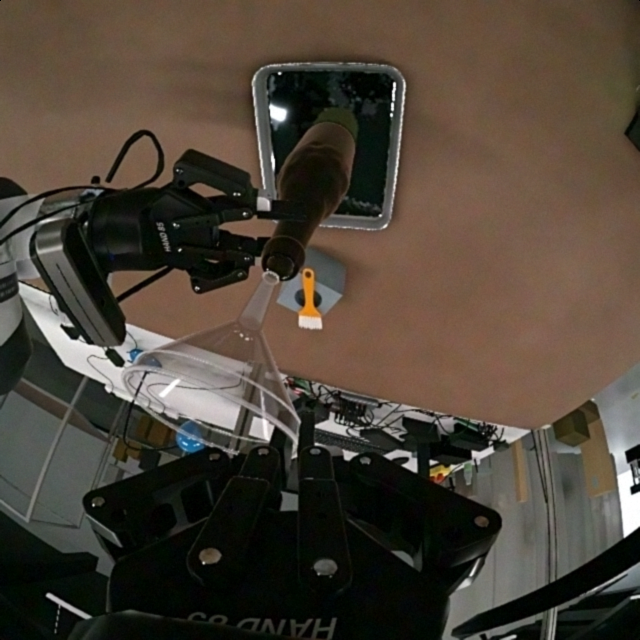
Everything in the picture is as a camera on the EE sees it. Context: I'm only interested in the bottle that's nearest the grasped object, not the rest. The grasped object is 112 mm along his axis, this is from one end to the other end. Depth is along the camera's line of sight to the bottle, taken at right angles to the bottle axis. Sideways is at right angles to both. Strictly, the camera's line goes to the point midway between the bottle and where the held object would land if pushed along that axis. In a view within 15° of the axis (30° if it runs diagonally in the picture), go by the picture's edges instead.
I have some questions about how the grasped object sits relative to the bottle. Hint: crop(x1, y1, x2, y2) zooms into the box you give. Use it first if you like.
crop(230, 220, 330, 320)
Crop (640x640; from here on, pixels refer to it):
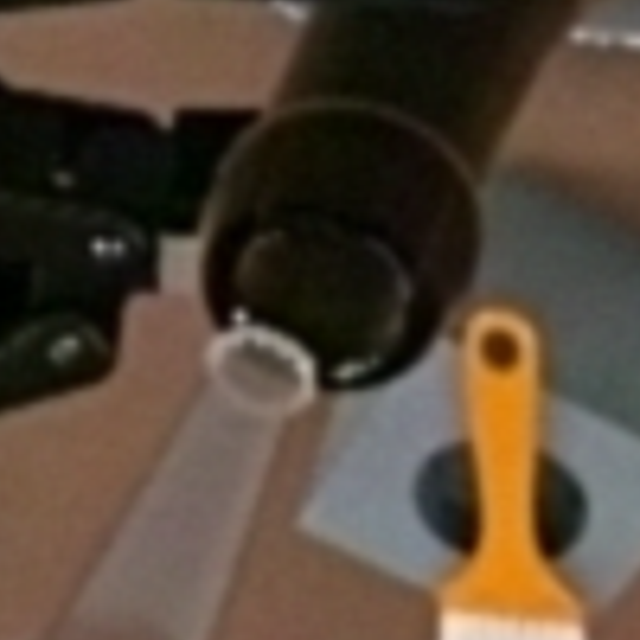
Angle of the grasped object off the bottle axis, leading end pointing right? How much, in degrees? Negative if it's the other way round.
4
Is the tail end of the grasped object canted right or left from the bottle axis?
left
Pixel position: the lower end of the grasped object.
[263, 367]
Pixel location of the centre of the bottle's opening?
[318, 301]
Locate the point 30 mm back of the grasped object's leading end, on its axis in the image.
[169, 562]
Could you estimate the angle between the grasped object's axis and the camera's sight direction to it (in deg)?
46°
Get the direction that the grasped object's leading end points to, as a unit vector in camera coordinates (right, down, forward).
[0.21, -0.74, 0.64]
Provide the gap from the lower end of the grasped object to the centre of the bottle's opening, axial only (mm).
12.7 mm
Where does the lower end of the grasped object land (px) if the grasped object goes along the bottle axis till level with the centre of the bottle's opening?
[291, 295]
